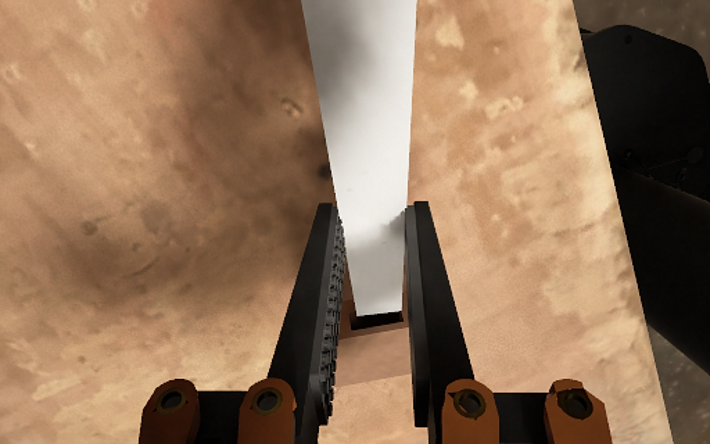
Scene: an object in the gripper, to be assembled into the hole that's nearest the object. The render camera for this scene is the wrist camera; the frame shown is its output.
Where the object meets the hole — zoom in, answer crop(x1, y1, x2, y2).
crop(240, 150, 470, 380)
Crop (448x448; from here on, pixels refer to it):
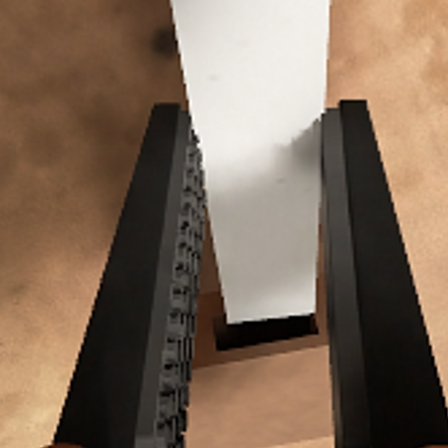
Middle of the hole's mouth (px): (264, 325)
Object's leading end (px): (269, 306)
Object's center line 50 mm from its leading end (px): (263, 213)
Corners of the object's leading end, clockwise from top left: (225, 300), (310, 290), (314, 313), (228, 323)
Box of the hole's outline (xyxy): [211, 300, 319, 352]
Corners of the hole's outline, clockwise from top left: (211, 317), (310, 300), (319, 334), (216, 352)
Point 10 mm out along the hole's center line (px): (262, 302)
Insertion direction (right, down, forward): [0.09, 0.71, 0.70]
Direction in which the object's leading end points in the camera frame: [0.07, 0.52, 0.85]
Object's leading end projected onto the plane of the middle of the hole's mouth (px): (270, 315)
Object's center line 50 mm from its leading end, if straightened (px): (256, 166)
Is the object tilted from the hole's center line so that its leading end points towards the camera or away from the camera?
Away
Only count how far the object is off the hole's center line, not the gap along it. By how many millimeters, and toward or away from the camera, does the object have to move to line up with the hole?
2.7 mm toward the camera.
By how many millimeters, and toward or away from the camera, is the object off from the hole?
2.7 mm away from the camera.
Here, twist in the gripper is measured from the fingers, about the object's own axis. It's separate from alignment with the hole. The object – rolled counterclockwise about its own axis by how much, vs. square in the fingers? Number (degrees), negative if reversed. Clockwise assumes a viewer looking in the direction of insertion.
7
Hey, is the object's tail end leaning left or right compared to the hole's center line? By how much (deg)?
0 degrees
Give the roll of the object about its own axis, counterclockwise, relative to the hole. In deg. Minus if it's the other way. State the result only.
-4
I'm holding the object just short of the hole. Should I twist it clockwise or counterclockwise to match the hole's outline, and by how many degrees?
Counterclockwise, 4 degrees.
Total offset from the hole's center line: 3.2 mm
